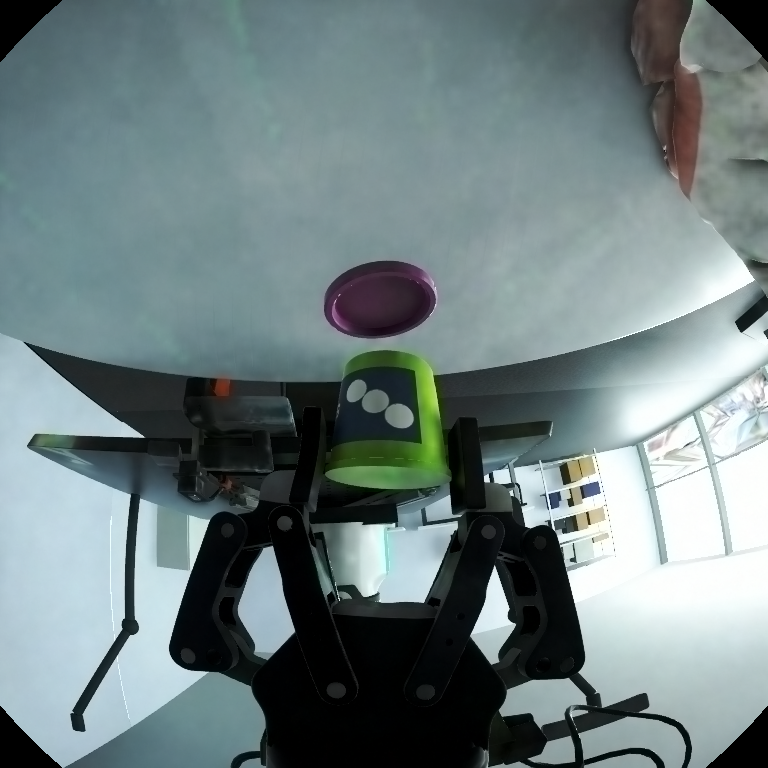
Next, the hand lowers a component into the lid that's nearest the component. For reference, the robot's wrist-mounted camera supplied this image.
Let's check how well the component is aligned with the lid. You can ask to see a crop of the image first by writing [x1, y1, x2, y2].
[230, 240, 520, 530]
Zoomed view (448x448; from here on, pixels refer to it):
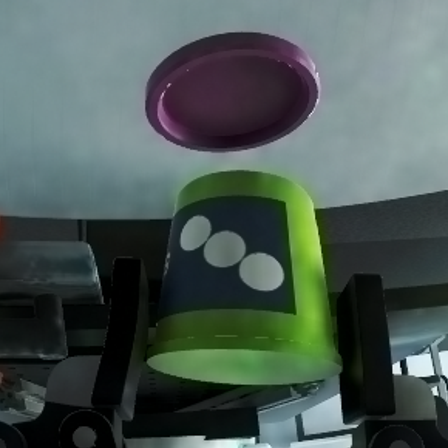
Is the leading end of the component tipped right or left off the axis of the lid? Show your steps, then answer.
Leading end at [244, 203]
30 mm back along its center line: [239, 307]
If it were straight, that would be at [257, 306]
The difference has a component of 17.1 px left
At about 3.94 px/mm, that's 17.1 / 3.94 = 4.3 mm
Its tail end leans asin(4.3 / 30) = 8° that way, so its leading end points right
Answer: right
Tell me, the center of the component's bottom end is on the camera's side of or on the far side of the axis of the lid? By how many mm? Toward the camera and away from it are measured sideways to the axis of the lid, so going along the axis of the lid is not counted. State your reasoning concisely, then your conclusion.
Leading end at [244, 203], lid at [234, 107]
Gap along the axis ≈ 26.4 mm
Pushed straight in, it lands at [234, 126]
Its miss has a component of 19.5 px away from the camera
Scale that way ≈ 2.05 px/mm
Offset = 19.5 / 2.05 = 9.5 mm
Answer: 9.5 mm to the far side
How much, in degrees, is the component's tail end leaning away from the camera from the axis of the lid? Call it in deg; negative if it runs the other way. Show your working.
If it were straight, the component would be seen about 62° from end-on
It's seen about 61° from end-on
Its tail end leans 62 - 61 = 1° towards the camera, so its leading end points away from the camera
Answer: -1
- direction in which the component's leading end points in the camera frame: [0.04, -0.89, 0.45]
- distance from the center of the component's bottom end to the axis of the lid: 9.5 mm
